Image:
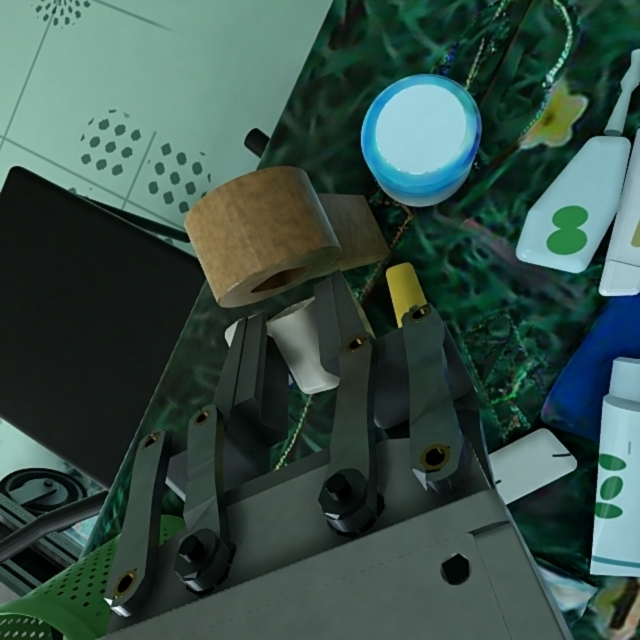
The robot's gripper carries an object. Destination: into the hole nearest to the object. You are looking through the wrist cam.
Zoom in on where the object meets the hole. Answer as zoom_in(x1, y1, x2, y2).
zoom_in(190, 230, 390, 430)
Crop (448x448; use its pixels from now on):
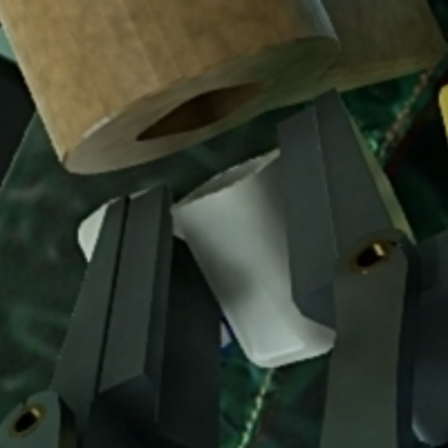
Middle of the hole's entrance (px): [204, 110]
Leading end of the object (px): [230, 176]
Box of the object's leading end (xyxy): [159, 138, 298, 215]
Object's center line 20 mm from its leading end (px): [280, 271]
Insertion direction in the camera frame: [-0.41, -0.91, 0.10]
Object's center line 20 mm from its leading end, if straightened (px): [274, 276]
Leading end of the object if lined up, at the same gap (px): [234, 178]
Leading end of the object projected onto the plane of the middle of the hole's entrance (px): [199, 107]
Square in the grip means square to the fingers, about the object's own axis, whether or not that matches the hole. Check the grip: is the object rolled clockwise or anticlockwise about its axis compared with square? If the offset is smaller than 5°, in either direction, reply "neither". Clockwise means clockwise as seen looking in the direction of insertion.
Anticlockwise
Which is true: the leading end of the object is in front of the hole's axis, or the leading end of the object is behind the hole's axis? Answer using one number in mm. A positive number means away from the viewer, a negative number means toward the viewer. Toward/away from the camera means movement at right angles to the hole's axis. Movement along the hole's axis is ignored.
-4.9
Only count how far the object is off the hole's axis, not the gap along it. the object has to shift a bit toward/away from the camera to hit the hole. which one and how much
away, 4.9 mm
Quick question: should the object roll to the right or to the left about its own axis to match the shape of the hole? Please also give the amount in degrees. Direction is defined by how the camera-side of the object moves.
7° left
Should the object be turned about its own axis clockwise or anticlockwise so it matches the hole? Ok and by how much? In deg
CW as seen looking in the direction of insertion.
7° anticlockwise
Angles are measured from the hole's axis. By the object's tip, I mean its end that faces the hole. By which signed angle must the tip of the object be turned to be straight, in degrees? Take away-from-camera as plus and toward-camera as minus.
+15°
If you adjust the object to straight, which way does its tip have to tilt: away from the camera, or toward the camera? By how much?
Away from the camera, 15 degrees
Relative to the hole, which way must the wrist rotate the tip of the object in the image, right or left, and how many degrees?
Right, 4 degrees
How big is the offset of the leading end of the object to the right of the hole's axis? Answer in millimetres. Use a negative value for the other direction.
-0.7
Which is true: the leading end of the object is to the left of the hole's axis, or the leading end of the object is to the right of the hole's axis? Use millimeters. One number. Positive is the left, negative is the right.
0.7
